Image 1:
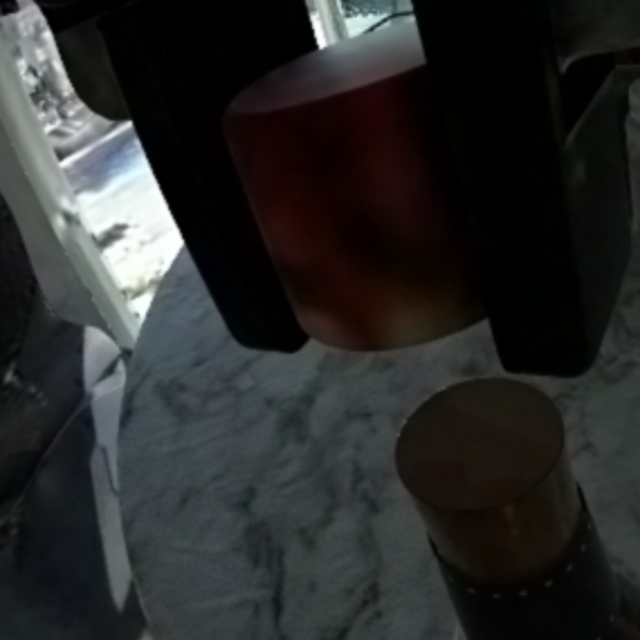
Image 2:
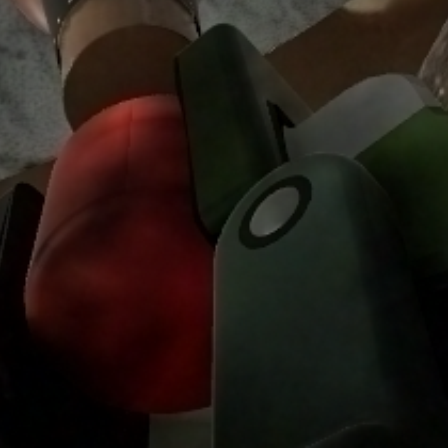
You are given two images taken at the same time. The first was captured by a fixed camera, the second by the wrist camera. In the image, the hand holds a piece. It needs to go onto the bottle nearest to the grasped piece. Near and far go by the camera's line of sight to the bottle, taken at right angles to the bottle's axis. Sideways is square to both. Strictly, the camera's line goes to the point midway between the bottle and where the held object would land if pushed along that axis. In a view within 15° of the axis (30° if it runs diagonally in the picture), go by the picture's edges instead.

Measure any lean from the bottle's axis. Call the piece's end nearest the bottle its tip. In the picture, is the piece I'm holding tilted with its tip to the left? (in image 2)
No

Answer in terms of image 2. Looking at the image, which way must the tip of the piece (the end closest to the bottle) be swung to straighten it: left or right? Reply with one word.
left

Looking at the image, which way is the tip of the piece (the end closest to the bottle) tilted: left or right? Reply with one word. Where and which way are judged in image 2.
right
